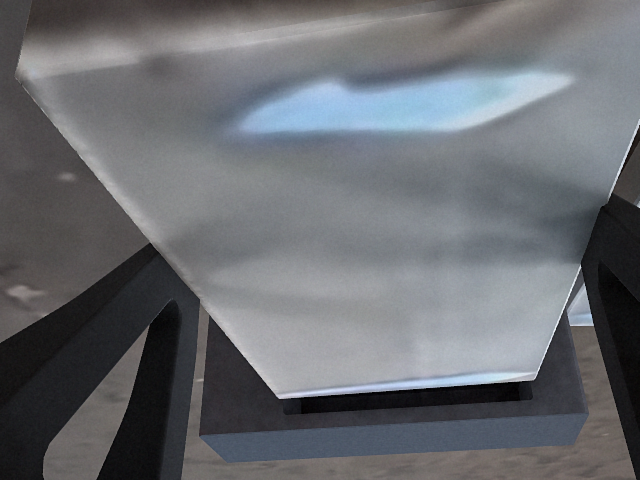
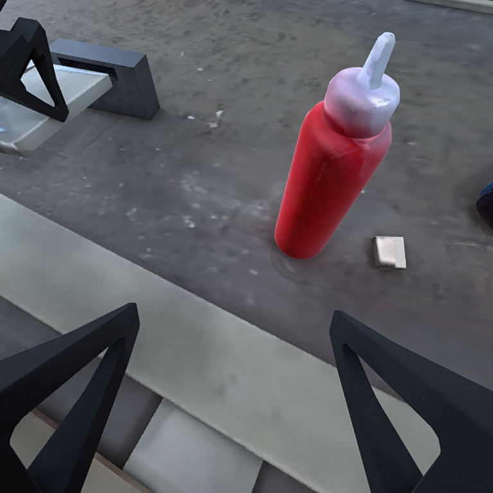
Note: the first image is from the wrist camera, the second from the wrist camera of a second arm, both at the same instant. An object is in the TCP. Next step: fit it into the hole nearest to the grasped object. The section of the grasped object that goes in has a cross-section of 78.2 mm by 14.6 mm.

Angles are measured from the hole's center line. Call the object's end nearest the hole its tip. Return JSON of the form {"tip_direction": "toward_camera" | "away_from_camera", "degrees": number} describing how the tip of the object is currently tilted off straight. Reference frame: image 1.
{"tip_direction": "away_from_camera", "degrees": 4.8}
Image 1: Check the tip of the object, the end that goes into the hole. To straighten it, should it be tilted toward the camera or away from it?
Toward the camera
